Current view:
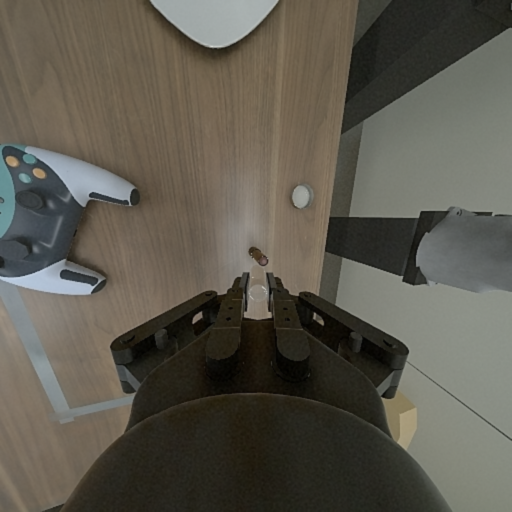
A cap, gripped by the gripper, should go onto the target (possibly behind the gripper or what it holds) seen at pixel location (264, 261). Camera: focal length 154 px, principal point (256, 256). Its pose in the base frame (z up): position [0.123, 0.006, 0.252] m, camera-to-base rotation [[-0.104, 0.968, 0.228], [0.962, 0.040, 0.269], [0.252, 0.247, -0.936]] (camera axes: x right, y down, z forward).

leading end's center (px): (257, 271)
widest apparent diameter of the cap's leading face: 15 px
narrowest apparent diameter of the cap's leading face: 14 px
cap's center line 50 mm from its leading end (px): (257, 291)
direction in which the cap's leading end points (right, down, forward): [0.01, -0.26, 0.96]
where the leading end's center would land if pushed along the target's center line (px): (253, 266)

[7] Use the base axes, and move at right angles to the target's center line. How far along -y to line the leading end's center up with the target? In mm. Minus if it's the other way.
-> -13.6

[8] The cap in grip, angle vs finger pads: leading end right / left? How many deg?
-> left, 0.6°

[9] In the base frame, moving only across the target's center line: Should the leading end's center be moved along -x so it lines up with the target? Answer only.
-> yes

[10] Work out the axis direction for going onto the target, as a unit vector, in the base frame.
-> [0.00, 0.00, -1.00]

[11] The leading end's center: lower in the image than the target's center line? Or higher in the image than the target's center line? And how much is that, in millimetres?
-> lower, 6.2 mm

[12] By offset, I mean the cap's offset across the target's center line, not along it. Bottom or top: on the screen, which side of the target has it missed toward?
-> bottom

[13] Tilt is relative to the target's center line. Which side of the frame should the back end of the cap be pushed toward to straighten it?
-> Right

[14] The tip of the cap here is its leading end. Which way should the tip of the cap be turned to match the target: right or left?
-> Left

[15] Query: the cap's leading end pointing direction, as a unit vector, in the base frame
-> [-0.04, 0.25, -0.97]
